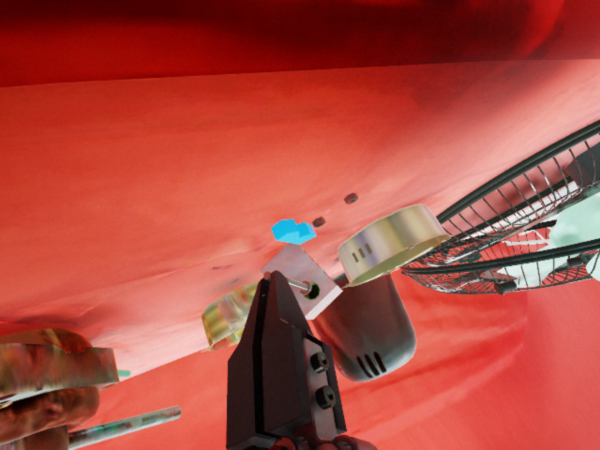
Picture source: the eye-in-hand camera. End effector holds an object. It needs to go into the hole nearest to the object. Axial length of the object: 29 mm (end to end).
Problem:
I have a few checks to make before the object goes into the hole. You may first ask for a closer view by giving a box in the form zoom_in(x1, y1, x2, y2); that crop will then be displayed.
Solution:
zoom_in(250, 240, 350, 340)
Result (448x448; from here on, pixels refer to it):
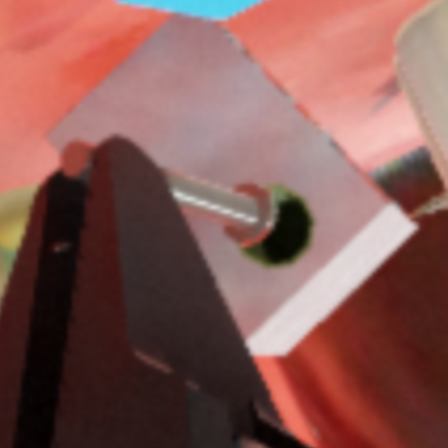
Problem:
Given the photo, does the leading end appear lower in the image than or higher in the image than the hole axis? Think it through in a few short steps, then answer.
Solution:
Leading end at (259, 217), hole at (273, 226)
Gap along the axis ≈ 23.5 mm
Pushed straight in, it lands at (297, 234)
Its miss has a component of 8.3 px down in the image
Scale that way ≈ 8.55 px/mm
Offset = 8.3 / 8.55 = 1.0 mm
Final answer: Lower
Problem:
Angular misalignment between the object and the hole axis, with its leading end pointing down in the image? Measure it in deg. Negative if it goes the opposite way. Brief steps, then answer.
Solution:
Leading end at (259, 217)
20 mm back along its center line: (136, 177)
If it were straight, that would be at (217, 198)
The difference has a component of 24.4 px up in the image
At about 10.89 px/mm, that's 24.4 / 10.89 = 2.2 mm
Its tail end leans asin(2.2 / 20) = 6° that way, so its leading end points down in the image
Final answer: 6
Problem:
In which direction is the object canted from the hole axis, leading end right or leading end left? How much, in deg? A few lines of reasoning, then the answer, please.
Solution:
Leading end at (259, 217)
20 mm back along its center line: (136, 177)
If it were straight, that would be at (217, 198)
The difference has a component of 86.4 px left
At about 10.58 px/mm, that's 86.4 / 10.58 = 8.2 mm
Its tail end leans asin(8.2 / 20) = 24° that way, so its leading end points right
Final answer: Right, 24 deg
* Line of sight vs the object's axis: 37 deg
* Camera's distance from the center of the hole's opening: 18.2 cm
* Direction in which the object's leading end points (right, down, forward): [0.59, 0.32, 0.74]
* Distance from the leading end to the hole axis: 3.0 mm
